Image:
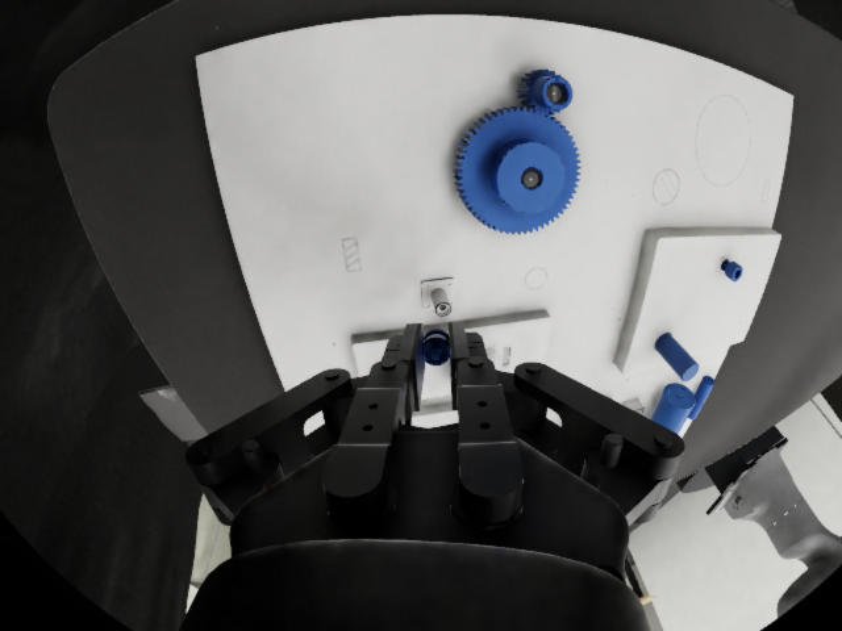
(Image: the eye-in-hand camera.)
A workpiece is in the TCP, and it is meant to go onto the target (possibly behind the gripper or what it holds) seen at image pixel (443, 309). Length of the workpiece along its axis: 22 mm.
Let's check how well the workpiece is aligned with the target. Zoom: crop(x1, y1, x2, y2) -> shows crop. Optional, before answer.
crop(370, 260, 510, 400)
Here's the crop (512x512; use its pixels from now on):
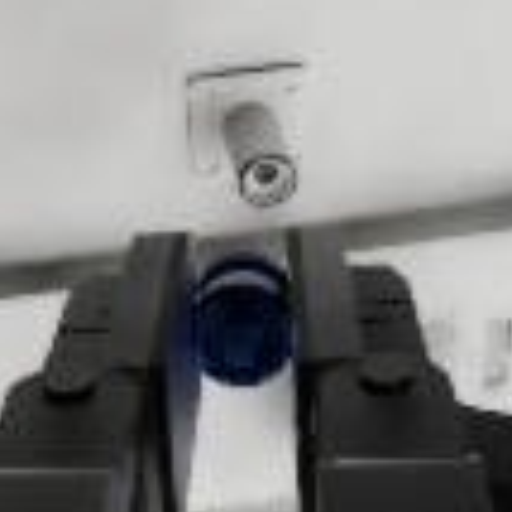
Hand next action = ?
Swing the workpiece's back end 5° right and 25° farther from the camera, pivoting on its leading end. Shift the workpiece 7.7 mm right and 2.3 mm closer to the camera. Then push it straight on.
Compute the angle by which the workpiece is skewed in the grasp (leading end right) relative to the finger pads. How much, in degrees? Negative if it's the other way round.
0
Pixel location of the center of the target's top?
(268, 182)
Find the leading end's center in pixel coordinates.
(244, 304)
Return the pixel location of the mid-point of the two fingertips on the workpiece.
(240, 329)
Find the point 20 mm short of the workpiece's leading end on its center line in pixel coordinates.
(239, 349)
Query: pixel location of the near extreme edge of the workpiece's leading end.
(230, 252)
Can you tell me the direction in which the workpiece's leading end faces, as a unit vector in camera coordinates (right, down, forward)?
[0.07, -0.18, 0.98]
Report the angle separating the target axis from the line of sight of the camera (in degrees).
34°
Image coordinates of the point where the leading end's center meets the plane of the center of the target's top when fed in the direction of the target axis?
(219, 212)
